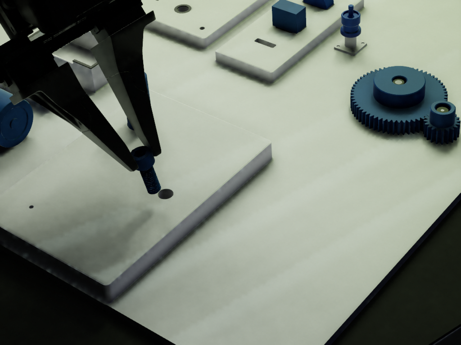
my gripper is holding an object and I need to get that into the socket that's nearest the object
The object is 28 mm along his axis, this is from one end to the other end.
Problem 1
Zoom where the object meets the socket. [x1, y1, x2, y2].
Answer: [80, 150, 180, 250]
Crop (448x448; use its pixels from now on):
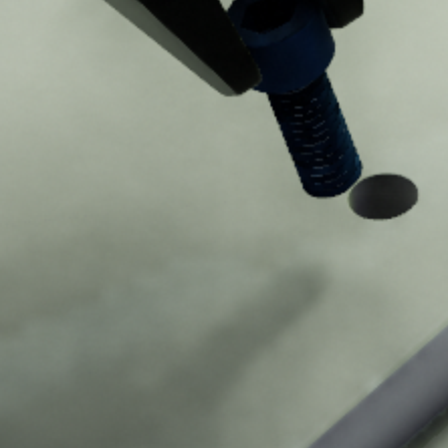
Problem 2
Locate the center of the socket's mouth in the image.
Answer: (382, 196)
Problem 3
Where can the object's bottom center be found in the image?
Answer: (333, 178)
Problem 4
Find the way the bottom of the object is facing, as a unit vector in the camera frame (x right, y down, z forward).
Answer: [0.24, 0.74, 0.63]
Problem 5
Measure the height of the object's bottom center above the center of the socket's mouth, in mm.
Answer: 9.6
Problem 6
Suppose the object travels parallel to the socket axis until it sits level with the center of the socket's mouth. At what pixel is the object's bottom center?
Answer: (341, 234)
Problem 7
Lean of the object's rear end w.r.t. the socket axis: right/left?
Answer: Left
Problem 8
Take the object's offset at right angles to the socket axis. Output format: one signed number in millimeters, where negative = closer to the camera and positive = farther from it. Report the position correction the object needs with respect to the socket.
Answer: 6.4
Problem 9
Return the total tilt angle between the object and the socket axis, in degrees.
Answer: 10
